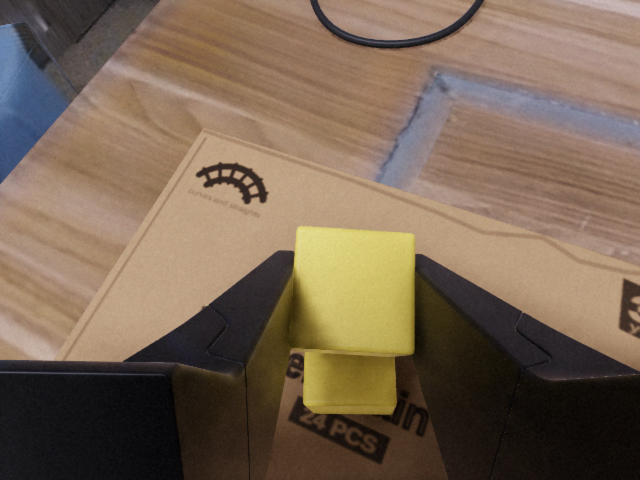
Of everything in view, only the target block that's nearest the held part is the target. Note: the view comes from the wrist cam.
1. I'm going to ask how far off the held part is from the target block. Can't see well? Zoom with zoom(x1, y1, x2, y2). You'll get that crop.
zoom(190, 170, 440, 420)
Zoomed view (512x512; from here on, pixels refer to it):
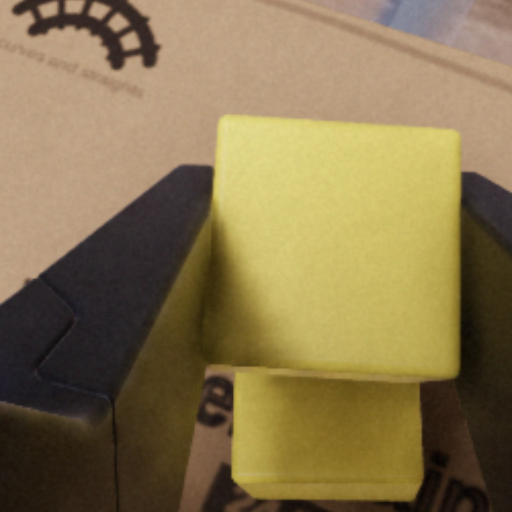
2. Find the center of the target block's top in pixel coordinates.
(325, 384)
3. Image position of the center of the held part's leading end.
(314, 273)
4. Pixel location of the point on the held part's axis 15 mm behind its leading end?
(326, 255)
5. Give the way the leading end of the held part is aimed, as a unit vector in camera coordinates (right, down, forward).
[-0.04, 0.26, 0.97]
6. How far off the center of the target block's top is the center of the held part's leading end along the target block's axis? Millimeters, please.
Can't tell exactly when looking along the axis: roughly 15 to 29 mm. A side view would help.
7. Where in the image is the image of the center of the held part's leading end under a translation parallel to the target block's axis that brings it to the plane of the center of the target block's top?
(321, 309)
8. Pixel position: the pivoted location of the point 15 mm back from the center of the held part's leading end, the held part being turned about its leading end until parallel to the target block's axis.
(307, 232)
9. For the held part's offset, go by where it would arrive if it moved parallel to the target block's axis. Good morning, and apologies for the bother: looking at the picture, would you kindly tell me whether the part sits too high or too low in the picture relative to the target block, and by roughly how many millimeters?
Too high, by 11 mm
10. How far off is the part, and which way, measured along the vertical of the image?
11 mm toward the top
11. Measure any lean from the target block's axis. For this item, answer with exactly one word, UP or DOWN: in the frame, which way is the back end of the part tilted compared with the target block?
DOWN
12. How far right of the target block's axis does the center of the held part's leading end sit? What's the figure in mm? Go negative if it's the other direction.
0
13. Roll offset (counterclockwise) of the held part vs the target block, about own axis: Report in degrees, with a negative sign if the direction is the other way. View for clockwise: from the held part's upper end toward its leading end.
-2
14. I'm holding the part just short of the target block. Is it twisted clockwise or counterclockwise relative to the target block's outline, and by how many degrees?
Clockwise, 2 degrees.
